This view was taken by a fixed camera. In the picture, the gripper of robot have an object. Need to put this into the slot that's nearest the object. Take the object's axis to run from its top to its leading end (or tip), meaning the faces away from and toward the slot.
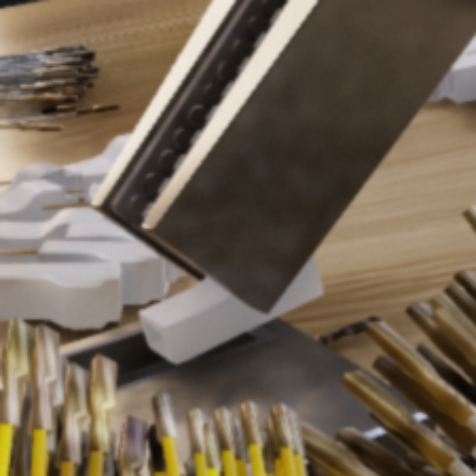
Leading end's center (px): (236, 321)
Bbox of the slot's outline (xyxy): [42, 309, 259, 400]
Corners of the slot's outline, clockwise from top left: (42, 365), (212, 309), (259, 339), (79, 400)
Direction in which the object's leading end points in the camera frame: [0.33, 0.87, 0.36]
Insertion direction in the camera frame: [0.16, 0.89, 0.42]
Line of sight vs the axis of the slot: 63°
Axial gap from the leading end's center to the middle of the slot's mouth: 3 mm
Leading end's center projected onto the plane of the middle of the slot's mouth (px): (237, 336)
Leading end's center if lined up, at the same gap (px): (147, 337)

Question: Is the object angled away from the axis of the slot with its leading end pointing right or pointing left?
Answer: Right

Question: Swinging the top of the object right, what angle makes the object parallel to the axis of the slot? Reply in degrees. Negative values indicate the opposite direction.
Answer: 10

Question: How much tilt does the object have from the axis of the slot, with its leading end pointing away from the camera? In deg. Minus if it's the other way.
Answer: -2

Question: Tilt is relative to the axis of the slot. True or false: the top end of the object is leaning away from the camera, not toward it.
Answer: True

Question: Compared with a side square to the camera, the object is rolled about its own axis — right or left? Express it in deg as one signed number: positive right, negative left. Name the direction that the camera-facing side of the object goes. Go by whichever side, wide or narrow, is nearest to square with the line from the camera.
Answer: 23

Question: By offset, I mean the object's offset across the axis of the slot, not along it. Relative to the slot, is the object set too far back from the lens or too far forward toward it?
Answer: Too far back from the lens, 2 mm.
